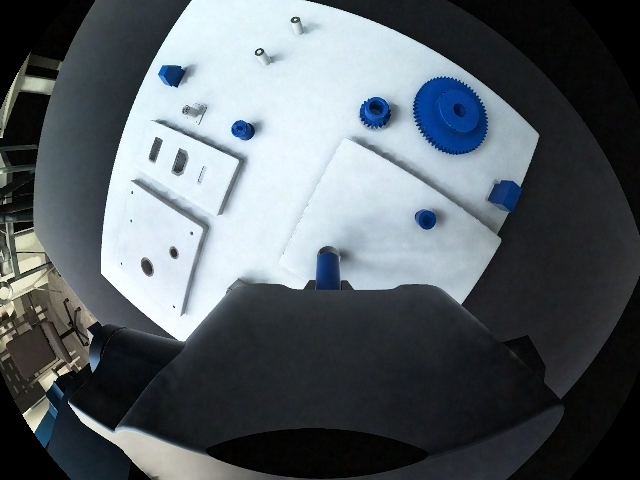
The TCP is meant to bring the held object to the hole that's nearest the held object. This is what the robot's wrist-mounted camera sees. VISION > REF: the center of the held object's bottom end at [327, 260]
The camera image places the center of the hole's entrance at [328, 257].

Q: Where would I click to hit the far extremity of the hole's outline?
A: [325, 267]

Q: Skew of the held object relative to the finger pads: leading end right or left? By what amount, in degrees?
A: Right, 1 deg

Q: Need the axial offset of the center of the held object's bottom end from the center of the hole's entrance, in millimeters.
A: 7.2 mm

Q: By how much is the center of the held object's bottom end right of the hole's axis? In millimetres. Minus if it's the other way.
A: 0.2

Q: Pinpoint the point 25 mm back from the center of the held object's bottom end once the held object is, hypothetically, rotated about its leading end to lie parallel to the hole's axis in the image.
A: [324, 273]

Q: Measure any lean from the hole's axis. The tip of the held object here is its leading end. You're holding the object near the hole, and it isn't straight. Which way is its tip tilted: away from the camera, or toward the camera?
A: toward

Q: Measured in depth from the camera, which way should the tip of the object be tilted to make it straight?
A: Away from the camera

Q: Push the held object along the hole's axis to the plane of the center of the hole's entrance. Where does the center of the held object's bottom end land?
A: [328, 257]

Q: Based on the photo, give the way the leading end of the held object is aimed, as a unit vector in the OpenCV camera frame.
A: [0.03, -0.57, 0.82]

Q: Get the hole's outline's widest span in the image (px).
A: 23 px

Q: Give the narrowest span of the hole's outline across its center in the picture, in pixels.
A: 22 px

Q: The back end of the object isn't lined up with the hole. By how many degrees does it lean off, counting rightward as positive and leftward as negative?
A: +9°

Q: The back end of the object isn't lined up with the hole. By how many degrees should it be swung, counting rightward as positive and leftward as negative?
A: -9°

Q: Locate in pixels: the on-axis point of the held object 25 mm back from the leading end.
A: [327, 286]

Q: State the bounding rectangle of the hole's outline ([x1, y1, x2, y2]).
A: [317, 246, 340, 267]

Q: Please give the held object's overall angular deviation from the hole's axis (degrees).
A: 22 deg
